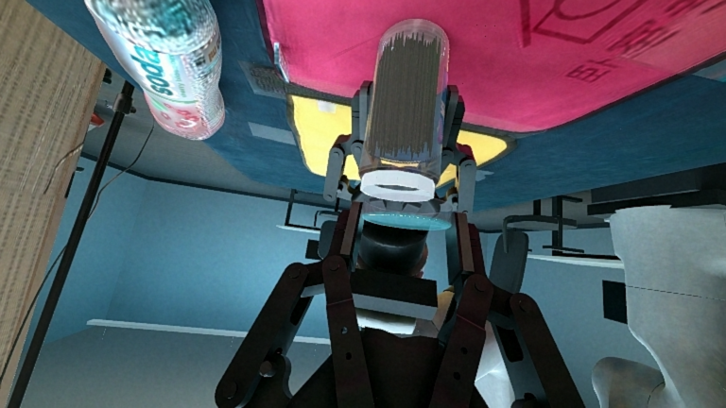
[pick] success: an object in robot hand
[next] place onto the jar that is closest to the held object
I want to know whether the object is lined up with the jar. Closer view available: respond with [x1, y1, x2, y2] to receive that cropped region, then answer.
[350, 100, 520, 270]
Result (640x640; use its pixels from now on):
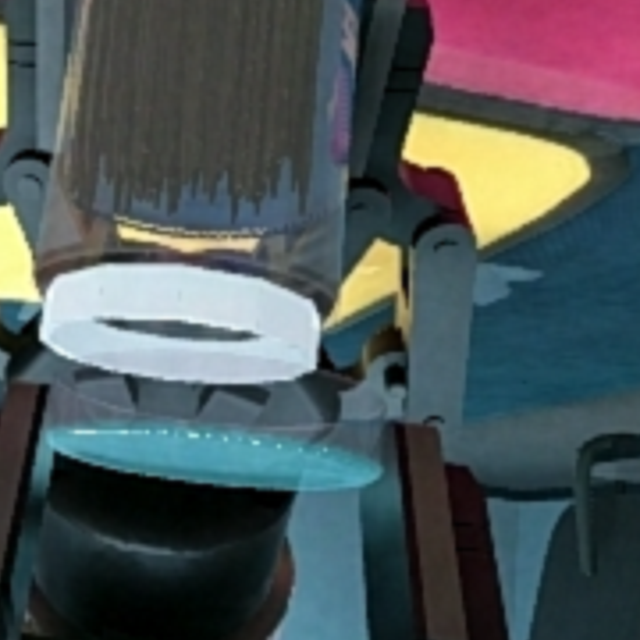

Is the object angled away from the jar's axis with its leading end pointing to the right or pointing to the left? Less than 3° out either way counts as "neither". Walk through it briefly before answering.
Leading end at [214, 393]
10 mm back along its center line: [208, 452]
If it were straight, that would be at [207, 452]
The difference has a component of 0.6 px to the right
At about 6.1 px/mm, that's 0.6 / 6.1 = 0.1 mm
Its back end leans asin(0.1 / 10) = 1° that way, so its leading end points to the left
Answer: neither

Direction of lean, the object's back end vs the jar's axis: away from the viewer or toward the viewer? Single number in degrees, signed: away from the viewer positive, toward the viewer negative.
-1

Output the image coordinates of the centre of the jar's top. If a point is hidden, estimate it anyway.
[174, 354]

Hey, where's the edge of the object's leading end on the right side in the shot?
[382, 410]

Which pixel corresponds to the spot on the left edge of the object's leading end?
[54, 377]

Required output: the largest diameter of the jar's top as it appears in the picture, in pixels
275

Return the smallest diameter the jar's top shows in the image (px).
64

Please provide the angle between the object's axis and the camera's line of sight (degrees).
78

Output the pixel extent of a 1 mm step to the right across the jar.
5.7

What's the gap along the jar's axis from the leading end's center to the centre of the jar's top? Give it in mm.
7.1 mm

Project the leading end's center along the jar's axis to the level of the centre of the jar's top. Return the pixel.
[218, 352]

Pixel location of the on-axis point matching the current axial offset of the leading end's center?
[169, 393]
